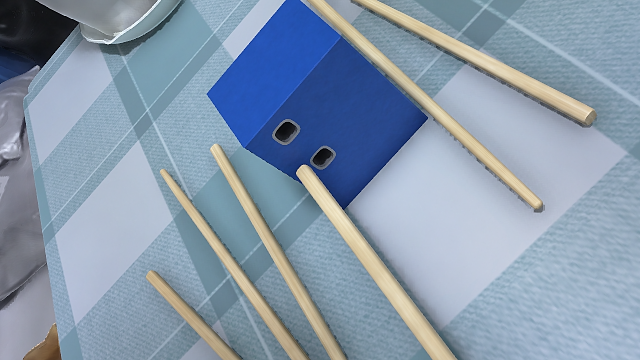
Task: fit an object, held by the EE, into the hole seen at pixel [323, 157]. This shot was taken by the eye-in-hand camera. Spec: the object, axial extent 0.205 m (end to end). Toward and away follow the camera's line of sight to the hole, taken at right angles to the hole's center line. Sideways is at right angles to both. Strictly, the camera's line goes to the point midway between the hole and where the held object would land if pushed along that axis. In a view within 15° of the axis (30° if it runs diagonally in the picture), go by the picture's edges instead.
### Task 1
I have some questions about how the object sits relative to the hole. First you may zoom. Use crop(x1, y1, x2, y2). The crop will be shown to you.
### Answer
crop(260, 110, 380, 230)
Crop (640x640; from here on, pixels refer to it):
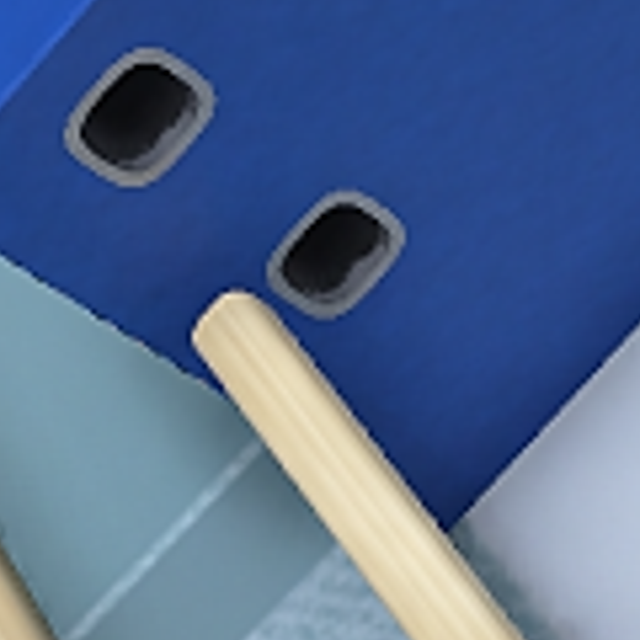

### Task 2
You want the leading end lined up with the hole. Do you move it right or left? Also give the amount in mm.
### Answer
right, 8 mm

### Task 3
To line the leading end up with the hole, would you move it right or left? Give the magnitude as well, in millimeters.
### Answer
right, 8 mm
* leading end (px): (229,322)
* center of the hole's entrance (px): (336,254)
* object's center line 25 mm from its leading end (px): (399,549)
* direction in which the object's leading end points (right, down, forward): [-0.44, -0.57, 0.70]
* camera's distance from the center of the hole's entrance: 24.0 cm
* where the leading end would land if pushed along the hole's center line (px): (212,300)
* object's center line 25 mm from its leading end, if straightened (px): (401,544)
